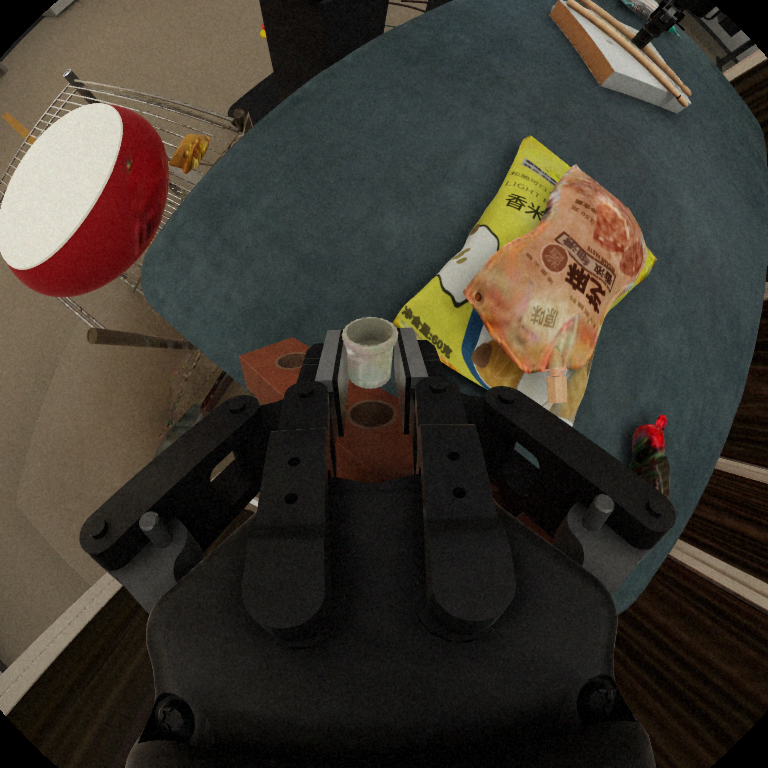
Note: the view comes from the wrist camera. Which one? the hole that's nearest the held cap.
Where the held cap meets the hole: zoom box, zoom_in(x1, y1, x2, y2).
zoom_in(290, 290, 440, 440)
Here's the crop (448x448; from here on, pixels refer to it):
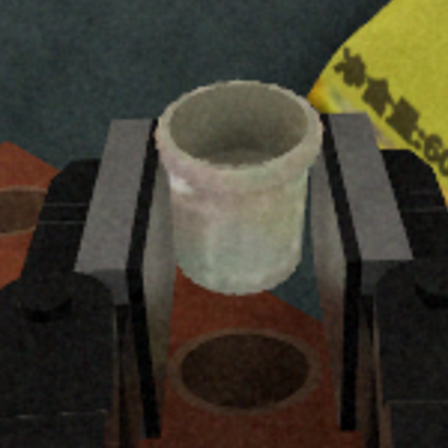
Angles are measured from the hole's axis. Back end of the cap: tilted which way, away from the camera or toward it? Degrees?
Toward the camera, 13°
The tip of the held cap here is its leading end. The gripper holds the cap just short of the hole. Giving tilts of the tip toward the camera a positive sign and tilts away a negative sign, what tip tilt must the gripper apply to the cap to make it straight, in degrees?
+13°
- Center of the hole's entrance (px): (244, 368)
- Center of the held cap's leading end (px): (238, 259)
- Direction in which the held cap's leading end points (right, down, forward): [0.00, 0.72, 0.69]
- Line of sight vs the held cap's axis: 47°
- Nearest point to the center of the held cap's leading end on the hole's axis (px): (239, 260)
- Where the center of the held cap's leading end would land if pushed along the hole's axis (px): (243, 367)
